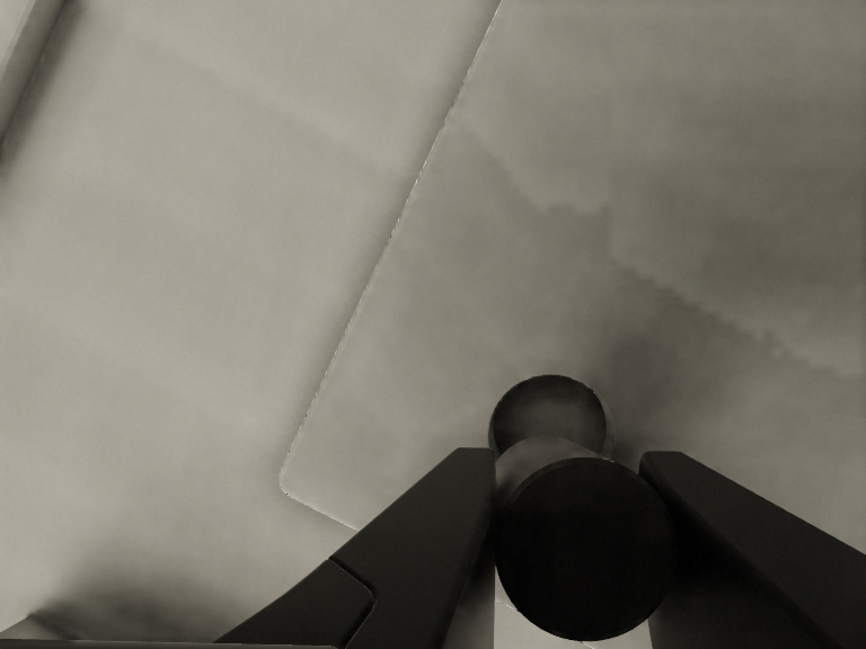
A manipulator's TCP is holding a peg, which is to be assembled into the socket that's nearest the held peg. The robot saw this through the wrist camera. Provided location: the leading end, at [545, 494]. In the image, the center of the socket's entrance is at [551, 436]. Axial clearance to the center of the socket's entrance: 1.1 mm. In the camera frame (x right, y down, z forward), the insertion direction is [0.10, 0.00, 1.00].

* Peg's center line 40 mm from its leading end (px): [575, 535]
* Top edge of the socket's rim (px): [551, 374]
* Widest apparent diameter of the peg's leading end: 120 px
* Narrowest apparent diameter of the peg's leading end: 117 px
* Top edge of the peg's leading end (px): [545, 435]
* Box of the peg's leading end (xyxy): [486, 435, 605, 554]
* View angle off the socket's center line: 6.1°
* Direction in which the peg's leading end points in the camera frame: [0.04, 0.07, 1.00]
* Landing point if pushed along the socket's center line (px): [545, 493]

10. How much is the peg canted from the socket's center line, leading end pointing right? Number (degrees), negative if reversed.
-3.4

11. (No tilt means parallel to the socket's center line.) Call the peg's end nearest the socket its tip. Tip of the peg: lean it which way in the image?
Right

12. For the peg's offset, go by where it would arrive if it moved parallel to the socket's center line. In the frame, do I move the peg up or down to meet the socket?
up

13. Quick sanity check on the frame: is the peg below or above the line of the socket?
Below

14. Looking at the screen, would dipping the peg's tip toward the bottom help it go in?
No

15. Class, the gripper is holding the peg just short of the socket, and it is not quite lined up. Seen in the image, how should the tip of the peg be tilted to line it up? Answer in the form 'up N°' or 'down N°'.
up 3.7°
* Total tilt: 5.0°
